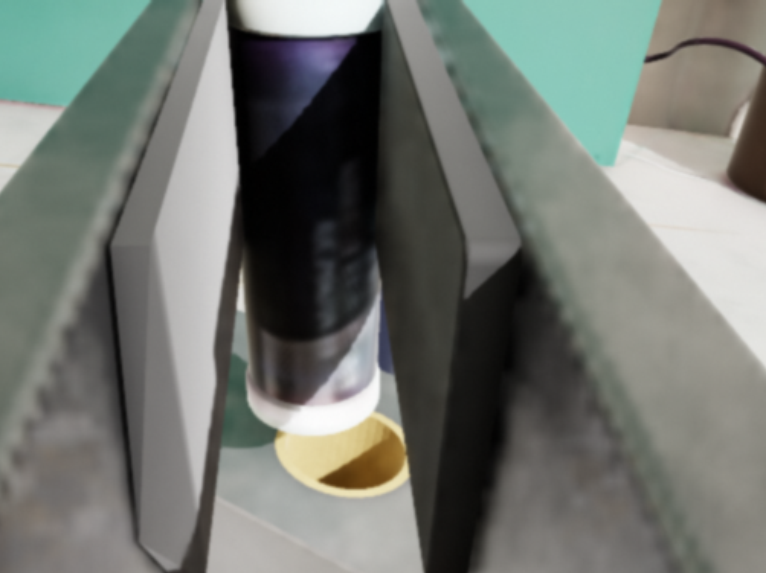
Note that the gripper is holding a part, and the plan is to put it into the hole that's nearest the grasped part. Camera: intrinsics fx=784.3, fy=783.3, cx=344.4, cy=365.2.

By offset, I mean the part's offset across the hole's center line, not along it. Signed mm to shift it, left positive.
-6 mm
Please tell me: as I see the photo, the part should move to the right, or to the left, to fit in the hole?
To the right
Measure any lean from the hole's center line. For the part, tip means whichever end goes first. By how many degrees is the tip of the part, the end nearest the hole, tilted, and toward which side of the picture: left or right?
7° to the right
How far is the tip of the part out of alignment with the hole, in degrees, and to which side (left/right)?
7 degrees, right
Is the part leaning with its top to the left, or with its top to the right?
Top to the left
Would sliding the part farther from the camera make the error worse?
No
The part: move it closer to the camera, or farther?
Farther
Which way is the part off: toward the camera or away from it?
Toward the camera, 7 mm.
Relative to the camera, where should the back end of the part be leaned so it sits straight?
Away from the camera
